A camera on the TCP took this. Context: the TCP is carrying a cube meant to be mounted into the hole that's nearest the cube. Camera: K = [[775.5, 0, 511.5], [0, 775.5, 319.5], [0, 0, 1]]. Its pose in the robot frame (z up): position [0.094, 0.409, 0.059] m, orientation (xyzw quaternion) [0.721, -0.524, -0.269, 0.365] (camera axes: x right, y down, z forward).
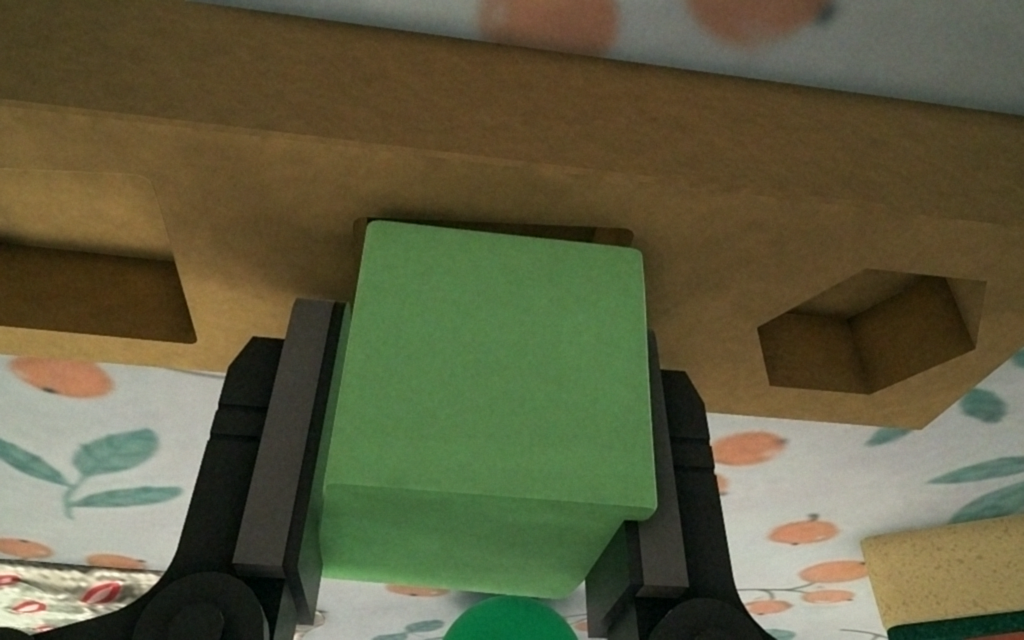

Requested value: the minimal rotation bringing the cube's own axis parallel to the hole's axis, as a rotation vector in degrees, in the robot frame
[0, 1, 0]
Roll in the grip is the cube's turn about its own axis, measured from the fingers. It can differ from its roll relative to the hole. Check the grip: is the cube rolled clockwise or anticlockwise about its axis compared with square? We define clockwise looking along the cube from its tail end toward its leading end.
Clockwise
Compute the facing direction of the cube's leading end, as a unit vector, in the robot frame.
[0.01, 0.00, -1.00]
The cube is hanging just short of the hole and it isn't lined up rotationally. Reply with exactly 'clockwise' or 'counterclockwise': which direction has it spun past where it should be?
clockwise
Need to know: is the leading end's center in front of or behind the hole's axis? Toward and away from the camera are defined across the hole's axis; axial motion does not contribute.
In front
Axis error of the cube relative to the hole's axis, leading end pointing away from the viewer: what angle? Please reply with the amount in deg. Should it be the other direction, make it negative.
-0.8
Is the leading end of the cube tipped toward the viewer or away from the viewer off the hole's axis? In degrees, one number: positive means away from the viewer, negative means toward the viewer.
-0.8
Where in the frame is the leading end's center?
[482, 303]
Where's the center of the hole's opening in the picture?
[480, 301]
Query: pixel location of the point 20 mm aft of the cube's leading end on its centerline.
[477, 419]
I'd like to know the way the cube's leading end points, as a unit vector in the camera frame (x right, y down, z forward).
[0.01, -0.82, 0.58]
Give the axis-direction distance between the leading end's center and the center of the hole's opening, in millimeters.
2 mm
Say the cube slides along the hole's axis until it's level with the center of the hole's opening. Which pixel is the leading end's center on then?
[482, 294]
